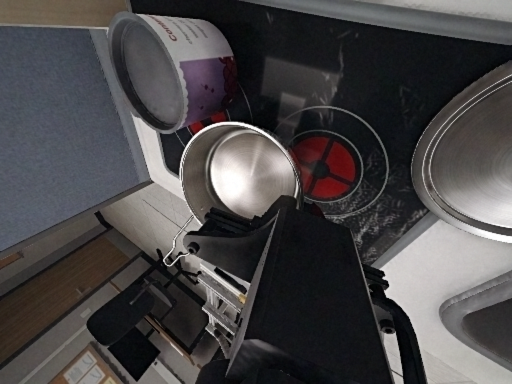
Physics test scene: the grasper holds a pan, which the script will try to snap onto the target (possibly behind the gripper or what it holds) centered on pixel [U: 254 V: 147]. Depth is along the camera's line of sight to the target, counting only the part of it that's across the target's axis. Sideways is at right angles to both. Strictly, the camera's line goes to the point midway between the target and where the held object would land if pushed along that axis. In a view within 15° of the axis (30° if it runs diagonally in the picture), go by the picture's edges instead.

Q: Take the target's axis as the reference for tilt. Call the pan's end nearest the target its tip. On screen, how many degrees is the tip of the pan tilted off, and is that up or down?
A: 2°, down

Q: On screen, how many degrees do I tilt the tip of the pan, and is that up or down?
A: 2°, up

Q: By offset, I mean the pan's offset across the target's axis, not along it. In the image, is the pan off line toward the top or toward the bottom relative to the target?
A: Toward the bottom

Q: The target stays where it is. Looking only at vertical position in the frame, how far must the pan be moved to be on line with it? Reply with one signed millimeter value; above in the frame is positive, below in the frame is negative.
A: +19 mm

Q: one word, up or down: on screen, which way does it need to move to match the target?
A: up

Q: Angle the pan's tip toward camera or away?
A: toward

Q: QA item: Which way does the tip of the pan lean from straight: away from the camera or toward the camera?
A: The tip leans 17° away from the camera.

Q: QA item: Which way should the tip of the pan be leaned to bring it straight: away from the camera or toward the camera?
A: The tip should be leaned 17° toward the camera.
